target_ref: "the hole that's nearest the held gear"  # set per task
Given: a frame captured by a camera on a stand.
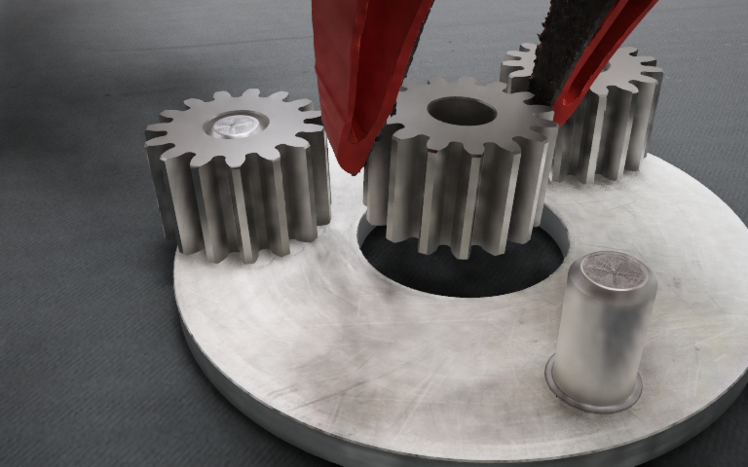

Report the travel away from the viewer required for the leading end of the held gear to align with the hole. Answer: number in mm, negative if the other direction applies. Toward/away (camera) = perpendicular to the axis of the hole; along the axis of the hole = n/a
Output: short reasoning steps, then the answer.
Bottom at (450, 208), hole at (461, 231)
Gap along the axis ≈ 5.5 mm
Pushed straight in, it lands at (450, 227)
Its miss has a component of 3.4 px away from the viewer
Scale that way ≈ 2.27 px/mm
Offset = 3.4 / 2.27 = 1.5 mm
Final answer: -1.5
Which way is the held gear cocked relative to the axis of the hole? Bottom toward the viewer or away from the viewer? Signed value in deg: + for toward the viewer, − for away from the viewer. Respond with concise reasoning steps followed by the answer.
Bottom at (450, 208)
20 mm back along its center line: (459, 133)
If it were straight, that would be at (453, 133)
The difference has a component of 0.4 px away from the viewer
At about 1.98 px/mm, that's 0.4 / 1.98 = 0.2 mm
Its back end leans asin(0.2 / 20) = 1° that way, so its bottom points toward the viewer
Final answer: 1
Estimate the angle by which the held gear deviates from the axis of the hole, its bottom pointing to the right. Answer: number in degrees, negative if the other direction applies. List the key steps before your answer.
Bottom at (450, 208)
20 mm back along its center line: (459, 133)
If it were straight, that would be at (453, 133)
The difference has a component of 5.5 px to the right
At about 4.46 px/mm, that's 5.5 / 4.46 = 1.2 mm
Its back end leans asin(1.2 / 20) = 3° that way, so its bottom points to the left
Final answer: -3
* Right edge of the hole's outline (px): (568, 236)
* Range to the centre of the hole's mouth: 18.1 cm
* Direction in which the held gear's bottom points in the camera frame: [-0.04, 0.83, 0.55]
